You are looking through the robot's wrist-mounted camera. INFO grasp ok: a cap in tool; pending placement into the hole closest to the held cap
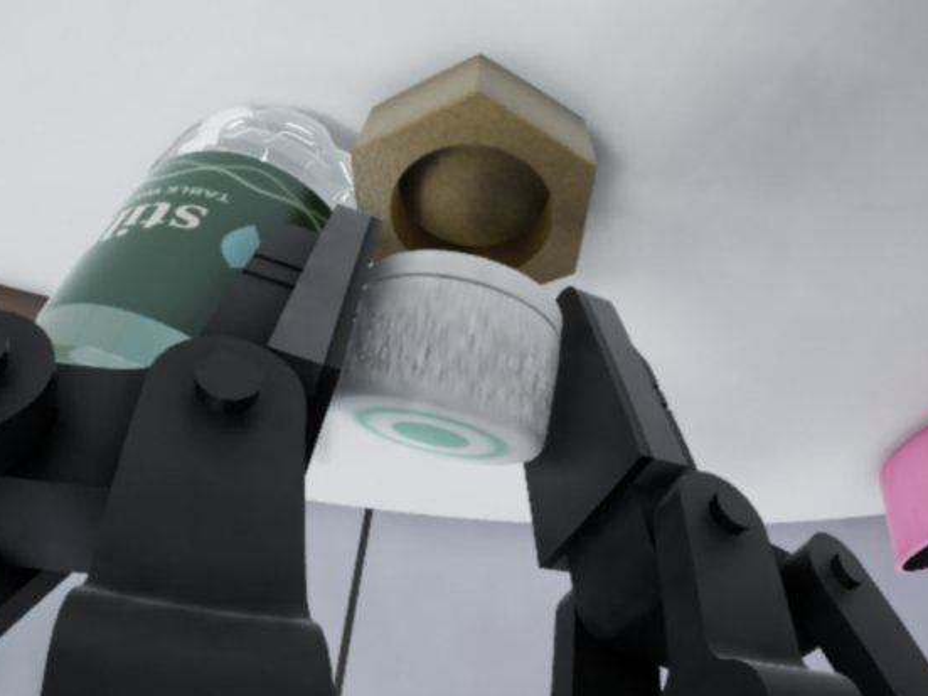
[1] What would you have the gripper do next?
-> Tilt the cap's back end 7° right and 17° towards the camera, pivoting on its leading end. Shift the cap 10 mm away from the camera. Then guide it straight in.
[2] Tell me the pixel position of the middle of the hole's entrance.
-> (471, 216)
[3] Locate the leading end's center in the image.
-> (460, 308)
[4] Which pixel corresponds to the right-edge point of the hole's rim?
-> (552, 225)
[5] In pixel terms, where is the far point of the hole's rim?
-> (465, 277)
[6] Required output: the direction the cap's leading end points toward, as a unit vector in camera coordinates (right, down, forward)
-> [0.22, -0.87, 0.43]
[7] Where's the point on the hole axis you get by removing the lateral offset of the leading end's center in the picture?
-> (458, 353)
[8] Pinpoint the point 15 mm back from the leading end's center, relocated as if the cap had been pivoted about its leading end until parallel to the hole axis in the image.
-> (452, 391)
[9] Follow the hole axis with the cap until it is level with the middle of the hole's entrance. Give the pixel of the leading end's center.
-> (473, 175)
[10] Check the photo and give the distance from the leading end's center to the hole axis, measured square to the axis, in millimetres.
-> 10 mm
